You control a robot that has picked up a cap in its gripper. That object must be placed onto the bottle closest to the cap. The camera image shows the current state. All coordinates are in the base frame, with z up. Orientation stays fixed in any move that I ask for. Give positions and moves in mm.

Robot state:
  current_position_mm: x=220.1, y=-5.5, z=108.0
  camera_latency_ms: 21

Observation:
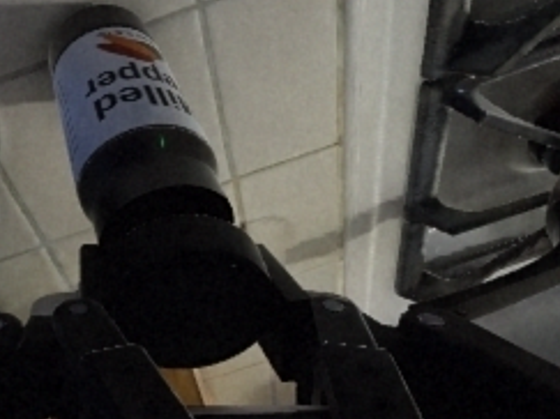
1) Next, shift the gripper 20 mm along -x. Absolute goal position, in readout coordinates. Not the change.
x=200.1, y=-5.5, z=108.0
